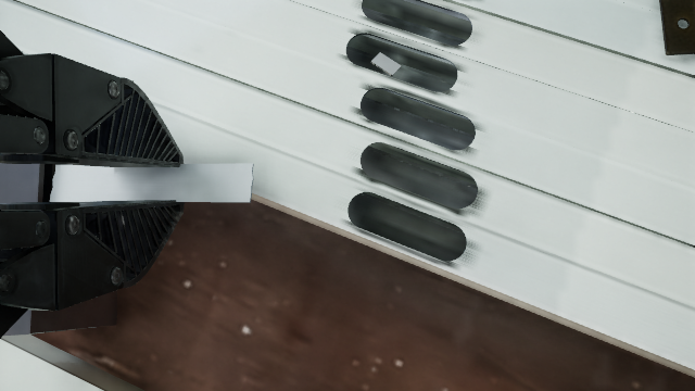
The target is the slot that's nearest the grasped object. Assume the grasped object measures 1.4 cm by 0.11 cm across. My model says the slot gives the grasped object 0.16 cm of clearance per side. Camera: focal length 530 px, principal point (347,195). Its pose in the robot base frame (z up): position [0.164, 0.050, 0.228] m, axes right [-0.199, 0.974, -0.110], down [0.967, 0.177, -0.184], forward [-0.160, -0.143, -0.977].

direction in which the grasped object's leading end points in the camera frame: [-0.99, 0.00, 0.12]
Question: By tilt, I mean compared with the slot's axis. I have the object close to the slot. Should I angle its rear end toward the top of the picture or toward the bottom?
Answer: Top
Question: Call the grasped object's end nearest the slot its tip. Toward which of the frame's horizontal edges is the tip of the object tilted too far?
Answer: Toward the top edge
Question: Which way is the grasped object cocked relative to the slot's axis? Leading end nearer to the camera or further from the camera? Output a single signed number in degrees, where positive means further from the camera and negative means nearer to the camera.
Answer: +2
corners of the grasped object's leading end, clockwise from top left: (54,164), (56,165), (51,202), (49,201)
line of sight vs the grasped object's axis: 54 degrees
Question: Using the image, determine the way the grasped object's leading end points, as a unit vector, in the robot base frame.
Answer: [0.18, -0.98, -0.01]
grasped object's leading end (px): (53,183)
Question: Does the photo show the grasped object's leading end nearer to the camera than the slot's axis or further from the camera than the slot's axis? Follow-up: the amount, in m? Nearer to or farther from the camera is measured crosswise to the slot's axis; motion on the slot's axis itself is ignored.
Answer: 0.000 m
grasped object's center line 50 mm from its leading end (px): (182,183)
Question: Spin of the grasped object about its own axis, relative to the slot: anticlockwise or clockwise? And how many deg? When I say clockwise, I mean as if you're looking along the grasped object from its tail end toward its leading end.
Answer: clockwise, 3 degrees
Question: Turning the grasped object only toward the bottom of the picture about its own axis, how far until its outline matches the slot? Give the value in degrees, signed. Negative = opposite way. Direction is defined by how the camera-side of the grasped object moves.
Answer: +3
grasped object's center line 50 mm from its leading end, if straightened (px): (184,172)
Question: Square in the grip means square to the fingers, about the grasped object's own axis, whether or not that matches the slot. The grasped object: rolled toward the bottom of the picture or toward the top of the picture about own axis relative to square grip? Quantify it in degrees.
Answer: up, 14 degrees
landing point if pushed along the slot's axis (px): (47,184)
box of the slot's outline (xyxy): [42, 159, 52, 207]
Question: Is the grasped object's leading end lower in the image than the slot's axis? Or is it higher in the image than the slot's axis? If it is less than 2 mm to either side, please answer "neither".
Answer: neither
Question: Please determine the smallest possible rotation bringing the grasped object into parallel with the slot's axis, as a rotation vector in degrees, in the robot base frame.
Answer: [-1, 0, 4]
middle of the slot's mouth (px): (47,183)
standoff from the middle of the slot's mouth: 0.002 m
